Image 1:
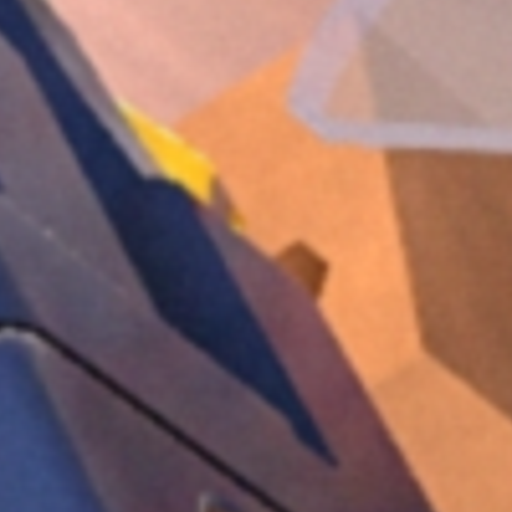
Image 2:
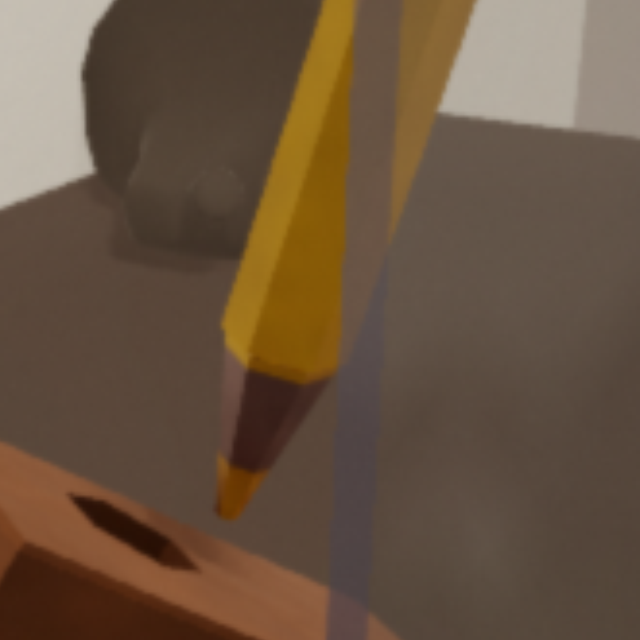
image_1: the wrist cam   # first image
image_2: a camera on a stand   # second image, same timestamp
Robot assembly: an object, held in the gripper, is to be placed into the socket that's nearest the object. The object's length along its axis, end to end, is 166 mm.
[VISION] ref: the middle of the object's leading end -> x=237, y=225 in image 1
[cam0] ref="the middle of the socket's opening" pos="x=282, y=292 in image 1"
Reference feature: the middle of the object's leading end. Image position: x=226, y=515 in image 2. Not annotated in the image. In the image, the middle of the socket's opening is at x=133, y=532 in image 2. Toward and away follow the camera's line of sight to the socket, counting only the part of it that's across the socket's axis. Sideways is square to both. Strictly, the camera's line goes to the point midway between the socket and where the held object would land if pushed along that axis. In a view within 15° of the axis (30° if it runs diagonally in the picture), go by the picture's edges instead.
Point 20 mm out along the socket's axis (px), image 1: x=127, y=168
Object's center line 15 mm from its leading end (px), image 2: x=299, y=298
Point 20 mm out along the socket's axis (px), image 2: x=309, y=247
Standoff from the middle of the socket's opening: 3 mm
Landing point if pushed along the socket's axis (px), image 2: x=199, y=556
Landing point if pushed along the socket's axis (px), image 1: x=261, y=244
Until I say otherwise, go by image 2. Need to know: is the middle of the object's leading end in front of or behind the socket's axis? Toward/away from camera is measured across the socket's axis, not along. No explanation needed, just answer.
Behind
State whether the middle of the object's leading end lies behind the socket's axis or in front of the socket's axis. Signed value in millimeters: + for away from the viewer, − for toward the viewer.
+4
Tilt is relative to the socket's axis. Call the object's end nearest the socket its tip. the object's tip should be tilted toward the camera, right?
yes
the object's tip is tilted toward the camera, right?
no
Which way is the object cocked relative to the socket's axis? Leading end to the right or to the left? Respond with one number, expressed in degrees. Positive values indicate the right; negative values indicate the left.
+12.0
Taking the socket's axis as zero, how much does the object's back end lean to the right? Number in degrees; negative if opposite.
-12.0
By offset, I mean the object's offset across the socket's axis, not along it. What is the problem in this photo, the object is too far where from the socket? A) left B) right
B
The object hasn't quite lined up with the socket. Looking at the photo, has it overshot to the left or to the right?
It has overshot to the right.
